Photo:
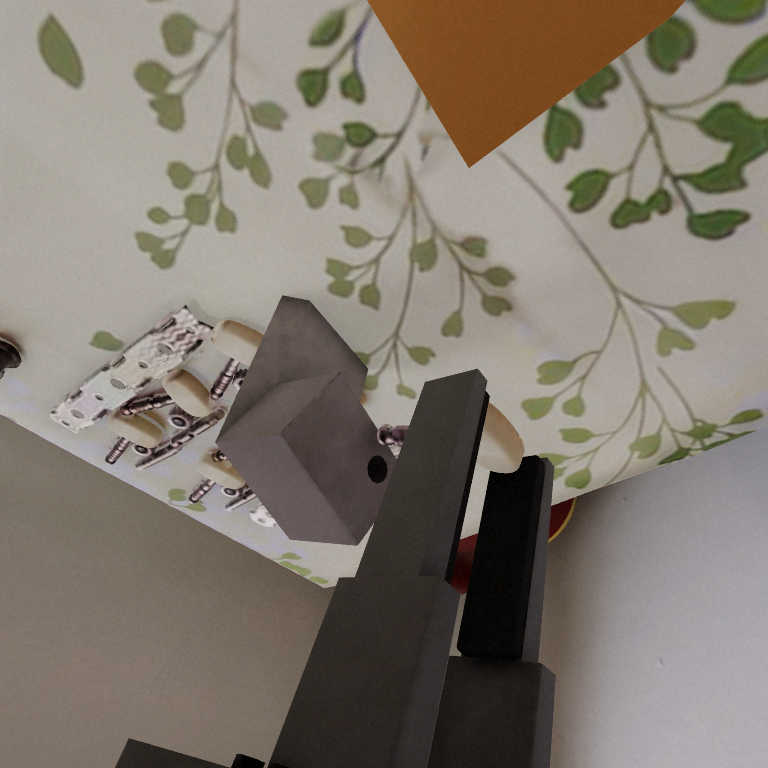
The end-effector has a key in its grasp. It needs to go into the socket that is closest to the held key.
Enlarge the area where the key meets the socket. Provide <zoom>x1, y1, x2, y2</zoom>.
<zoom>300, 340, 470, 510</zoom>
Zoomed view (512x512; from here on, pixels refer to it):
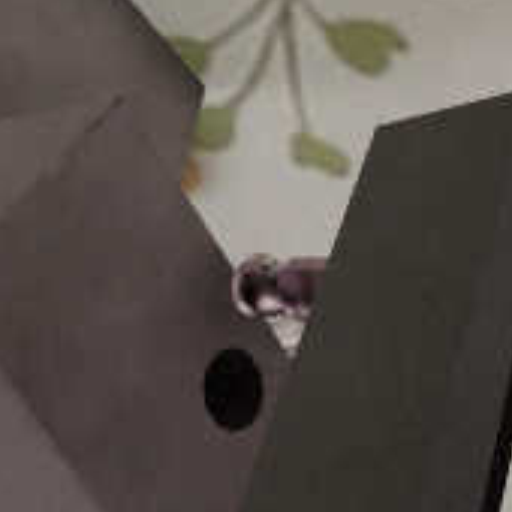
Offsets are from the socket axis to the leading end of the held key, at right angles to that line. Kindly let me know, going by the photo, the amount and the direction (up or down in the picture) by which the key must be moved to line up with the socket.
Down, 8.8 mm
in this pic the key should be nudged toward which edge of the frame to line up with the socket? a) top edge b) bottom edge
b
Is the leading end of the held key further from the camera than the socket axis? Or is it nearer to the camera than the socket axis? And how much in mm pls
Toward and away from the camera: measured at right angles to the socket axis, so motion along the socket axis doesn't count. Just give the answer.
2.1 mm further
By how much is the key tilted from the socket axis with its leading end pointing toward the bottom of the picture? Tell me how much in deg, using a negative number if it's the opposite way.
-4
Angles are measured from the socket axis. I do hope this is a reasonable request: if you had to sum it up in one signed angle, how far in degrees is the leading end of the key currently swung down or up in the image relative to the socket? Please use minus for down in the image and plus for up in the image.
+4°
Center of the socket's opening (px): [233, 389]
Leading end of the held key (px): [251, 287]
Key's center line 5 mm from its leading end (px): [293, 287]
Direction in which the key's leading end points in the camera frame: [-0.71, 0.06, 0.70]
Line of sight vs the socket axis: 44 degrees
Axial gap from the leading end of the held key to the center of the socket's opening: 0.9 mm
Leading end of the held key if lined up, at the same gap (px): [241, 389]
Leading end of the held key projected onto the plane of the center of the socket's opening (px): [244, 287]
